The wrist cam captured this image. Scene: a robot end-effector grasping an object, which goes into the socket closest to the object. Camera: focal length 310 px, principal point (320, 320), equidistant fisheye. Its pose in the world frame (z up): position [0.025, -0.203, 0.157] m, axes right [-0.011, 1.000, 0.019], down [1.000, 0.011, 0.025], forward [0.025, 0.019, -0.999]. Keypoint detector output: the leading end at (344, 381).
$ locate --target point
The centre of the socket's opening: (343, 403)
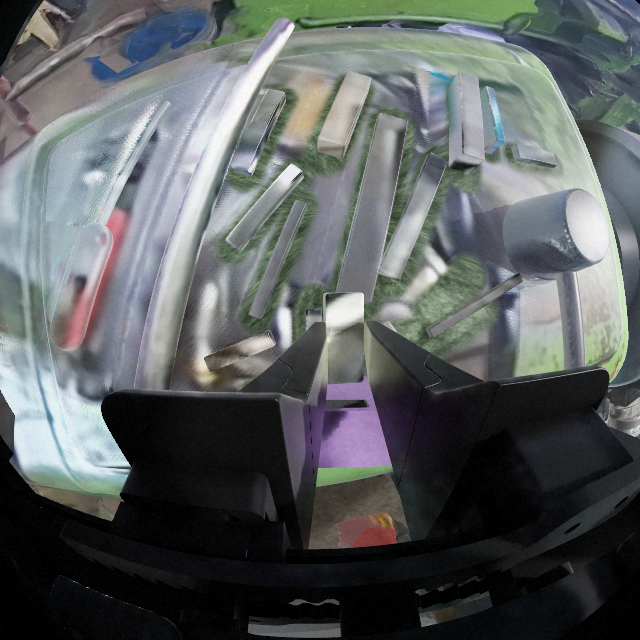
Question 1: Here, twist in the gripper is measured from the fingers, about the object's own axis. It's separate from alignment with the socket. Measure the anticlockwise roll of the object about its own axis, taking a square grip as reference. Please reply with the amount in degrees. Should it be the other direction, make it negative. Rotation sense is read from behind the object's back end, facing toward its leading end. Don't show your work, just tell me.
7

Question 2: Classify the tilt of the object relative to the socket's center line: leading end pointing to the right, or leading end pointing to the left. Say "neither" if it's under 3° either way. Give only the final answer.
neither

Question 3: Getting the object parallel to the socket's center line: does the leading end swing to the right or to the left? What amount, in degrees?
left, 1°

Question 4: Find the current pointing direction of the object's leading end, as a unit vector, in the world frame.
[1.00, 0.03, -0.08]

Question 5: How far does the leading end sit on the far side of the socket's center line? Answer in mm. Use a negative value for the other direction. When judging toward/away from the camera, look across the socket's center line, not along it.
-2

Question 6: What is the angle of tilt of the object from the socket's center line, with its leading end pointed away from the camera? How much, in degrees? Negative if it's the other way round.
5

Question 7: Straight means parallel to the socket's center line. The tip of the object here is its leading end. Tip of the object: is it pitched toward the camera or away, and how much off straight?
Away, 5°

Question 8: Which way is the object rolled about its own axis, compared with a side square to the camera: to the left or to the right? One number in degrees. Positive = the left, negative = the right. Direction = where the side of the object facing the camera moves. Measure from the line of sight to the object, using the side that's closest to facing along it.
-12

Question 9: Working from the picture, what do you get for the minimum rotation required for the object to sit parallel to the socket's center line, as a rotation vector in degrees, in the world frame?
[0, -5, -2]

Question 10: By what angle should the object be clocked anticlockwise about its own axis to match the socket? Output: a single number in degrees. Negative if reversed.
-6

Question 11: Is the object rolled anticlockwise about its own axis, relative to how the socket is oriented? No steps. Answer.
yes

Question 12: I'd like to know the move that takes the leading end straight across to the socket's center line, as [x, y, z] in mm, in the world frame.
[0.0, 0.3, -1.5]
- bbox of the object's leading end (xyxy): [324, 377, 364, 385]
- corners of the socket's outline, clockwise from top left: (321, 400), (363, 399), (367, 407), (321, 407)
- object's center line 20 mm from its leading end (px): (343, 328)
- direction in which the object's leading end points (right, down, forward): [0.02, 0.99, 0.11]
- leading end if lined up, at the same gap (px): (344, 380)
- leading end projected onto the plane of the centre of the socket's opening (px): (343, 404)
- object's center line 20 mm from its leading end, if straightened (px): (345, 328)
